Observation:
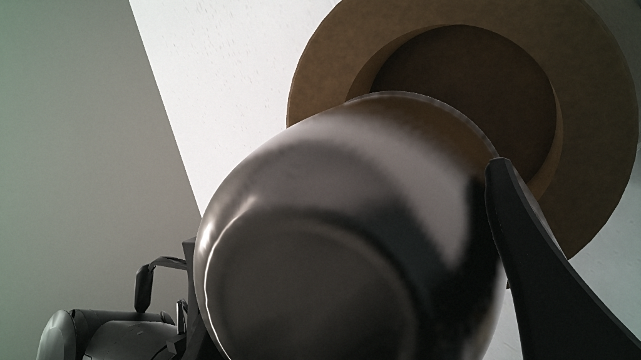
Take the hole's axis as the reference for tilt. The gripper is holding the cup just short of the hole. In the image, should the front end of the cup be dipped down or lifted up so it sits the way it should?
down
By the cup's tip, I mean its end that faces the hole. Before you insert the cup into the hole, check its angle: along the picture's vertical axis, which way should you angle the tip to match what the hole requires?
Down
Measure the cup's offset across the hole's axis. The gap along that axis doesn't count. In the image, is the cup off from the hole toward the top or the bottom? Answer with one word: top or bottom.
bottom
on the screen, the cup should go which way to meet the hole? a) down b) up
b
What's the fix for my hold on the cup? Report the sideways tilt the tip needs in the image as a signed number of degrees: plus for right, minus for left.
-2°
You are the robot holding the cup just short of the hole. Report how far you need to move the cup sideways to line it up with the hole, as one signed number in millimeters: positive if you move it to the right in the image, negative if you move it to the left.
+11.5 mm
